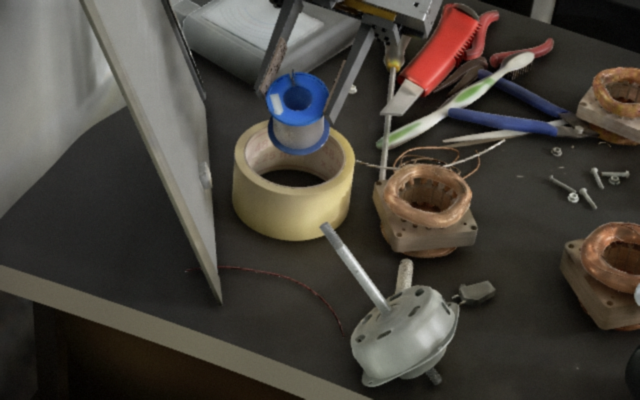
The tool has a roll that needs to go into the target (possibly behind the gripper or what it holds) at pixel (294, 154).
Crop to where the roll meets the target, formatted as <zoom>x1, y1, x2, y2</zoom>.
<zoom>210, 60, 380, 230</zoom>
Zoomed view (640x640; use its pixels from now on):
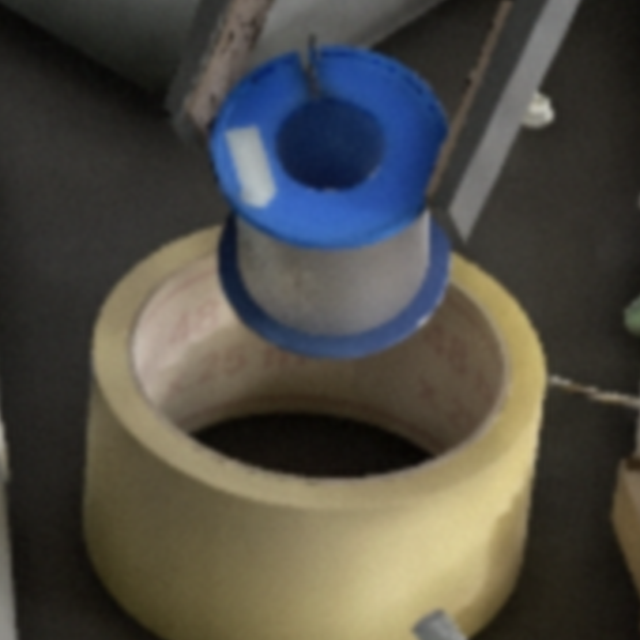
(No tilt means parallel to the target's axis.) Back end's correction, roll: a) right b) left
a
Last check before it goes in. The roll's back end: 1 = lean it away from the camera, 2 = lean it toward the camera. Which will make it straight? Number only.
1
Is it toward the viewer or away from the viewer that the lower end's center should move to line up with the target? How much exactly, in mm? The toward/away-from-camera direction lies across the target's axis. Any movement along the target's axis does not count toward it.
5 mm toward
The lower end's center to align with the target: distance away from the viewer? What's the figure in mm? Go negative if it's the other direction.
-5
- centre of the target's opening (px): [319, 357]
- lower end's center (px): [333, 261]
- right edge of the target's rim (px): [504, 376]
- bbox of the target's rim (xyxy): [133, 241, 504, 480]
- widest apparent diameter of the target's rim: 371 px
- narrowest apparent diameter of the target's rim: 236 px
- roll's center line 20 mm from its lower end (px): [332, 209]
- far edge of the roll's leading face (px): [340, 164]
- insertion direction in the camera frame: [-0.09, 0.75, 0.66]
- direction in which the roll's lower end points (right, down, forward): [0.00, 0.50, 0.86]
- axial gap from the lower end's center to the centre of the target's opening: 23 mm
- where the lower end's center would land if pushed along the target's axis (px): [325, 342]
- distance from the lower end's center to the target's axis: 5 mm
